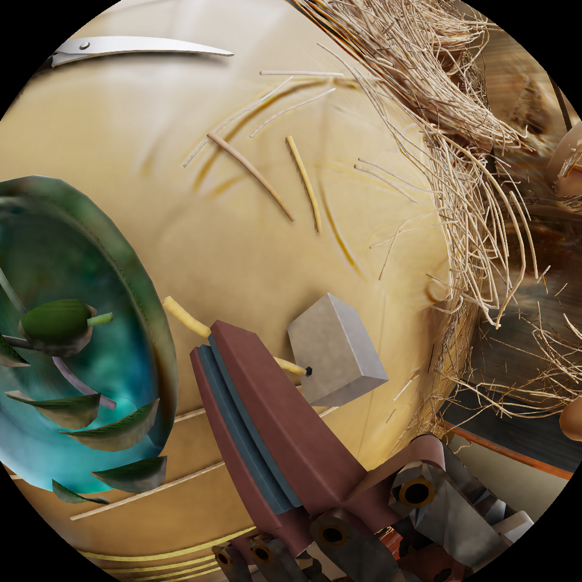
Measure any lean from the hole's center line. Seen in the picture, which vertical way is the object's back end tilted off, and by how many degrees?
Up, 6°
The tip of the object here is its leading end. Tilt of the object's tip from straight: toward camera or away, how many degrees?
Away, 5°
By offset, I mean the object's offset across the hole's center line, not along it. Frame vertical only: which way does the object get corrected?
Toward the top
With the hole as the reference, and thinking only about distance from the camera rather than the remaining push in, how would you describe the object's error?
Further from the camera than the target
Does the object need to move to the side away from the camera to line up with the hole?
No
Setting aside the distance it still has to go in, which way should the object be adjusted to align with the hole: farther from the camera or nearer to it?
Nearer
